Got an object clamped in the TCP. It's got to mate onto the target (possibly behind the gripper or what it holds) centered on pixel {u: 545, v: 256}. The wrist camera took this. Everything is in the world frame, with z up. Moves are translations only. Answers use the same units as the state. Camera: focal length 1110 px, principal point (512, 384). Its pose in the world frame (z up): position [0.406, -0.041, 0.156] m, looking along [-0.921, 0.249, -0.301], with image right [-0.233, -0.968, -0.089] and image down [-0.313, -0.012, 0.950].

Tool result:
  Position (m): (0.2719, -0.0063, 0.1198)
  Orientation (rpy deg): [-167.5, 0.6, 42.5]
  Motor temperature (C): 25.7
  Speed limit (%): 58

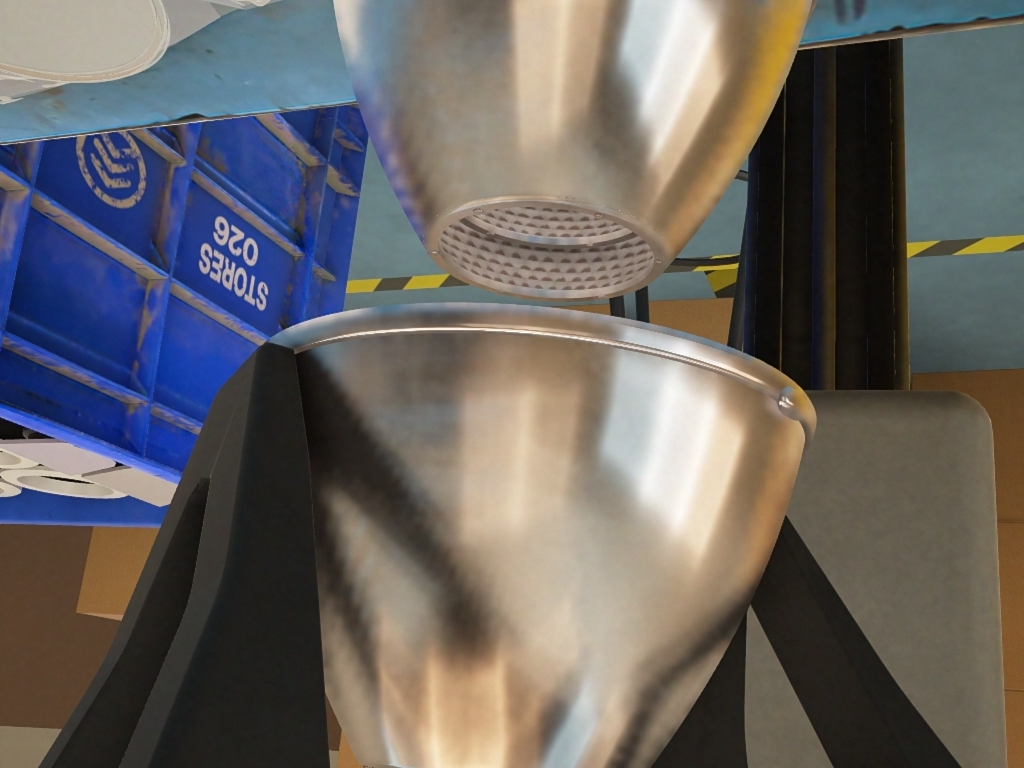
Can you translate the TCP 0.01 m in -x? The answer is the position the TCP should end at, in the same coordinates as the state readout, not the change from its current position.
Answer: (0.2619, -0.0063, 0.1198)
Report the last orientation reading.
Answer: [-167.5, 0.6, 42.5]
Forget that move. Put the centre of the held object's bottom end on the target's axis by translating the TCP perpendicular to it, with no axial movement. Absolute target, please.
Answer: (0.2746, -0.0073, 0.1198)
